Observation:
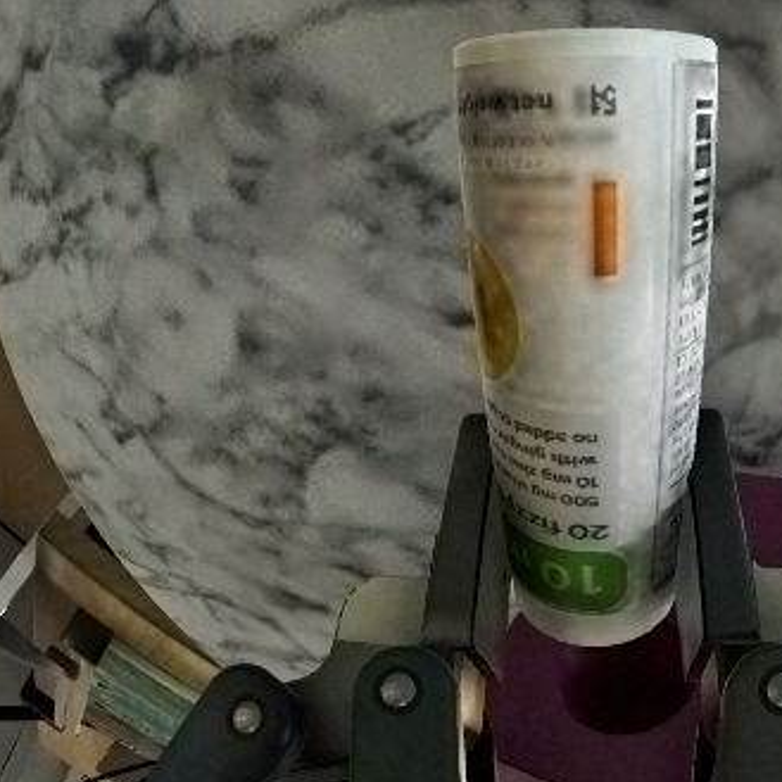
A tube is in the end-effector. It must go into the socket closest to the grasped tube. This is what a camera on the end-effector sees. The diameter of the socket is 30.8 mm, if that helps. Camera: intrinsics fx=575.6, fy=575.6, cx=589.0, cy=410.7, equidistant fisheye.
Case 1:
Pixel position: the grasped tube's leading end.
[595, 579]

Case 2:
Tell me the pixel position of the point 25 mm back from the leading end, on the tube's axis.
[593, 468]

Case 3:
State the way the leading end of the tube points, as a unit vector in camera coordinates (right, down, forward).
[0.02, 0.84, 0.54]

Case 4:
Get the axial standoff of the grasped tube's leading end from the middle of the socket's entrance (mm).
32.1

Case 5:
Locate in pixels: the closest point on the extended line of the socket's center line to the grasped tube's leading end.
[599, 579]

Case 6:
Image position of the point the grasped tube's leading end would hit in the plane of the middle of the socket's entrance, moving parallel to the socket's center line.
[622, 670]
